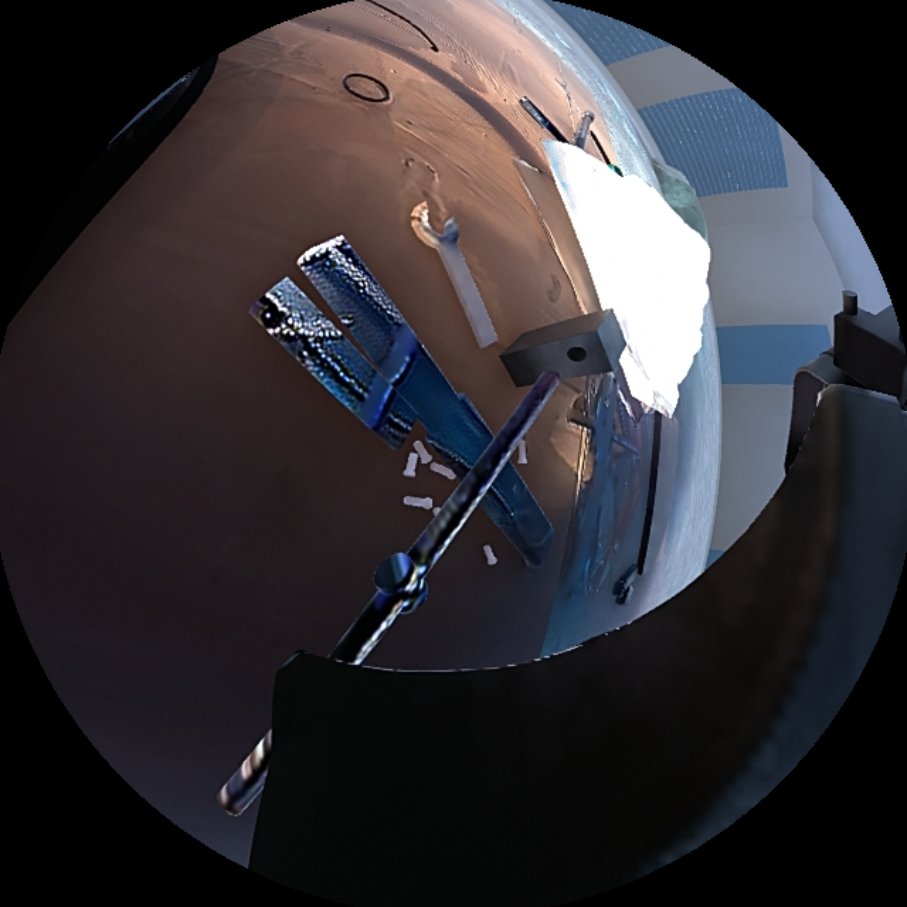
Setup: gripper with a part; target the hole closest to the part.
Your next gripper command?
Tilt the part's rear end 2° left and 3° away from the camera, pivoting on its leading end. Shift the part 3.4 mm right and 3.2 mm toward the camera. Then push it straight in.
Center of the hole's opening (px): (576, 354)
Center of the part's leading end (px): (551, 376)
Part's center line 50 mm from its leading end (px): (497, 456)
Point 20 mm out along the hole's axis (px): (561, 376)
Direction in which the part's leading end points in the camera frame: [0.54, -0.67, 0.51]
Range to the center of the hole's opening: 15.3 cm
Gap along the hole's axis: 20.6 mm
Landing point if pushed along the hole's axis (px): (567, 354)
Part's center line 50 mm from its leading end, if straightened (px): (489, 455)
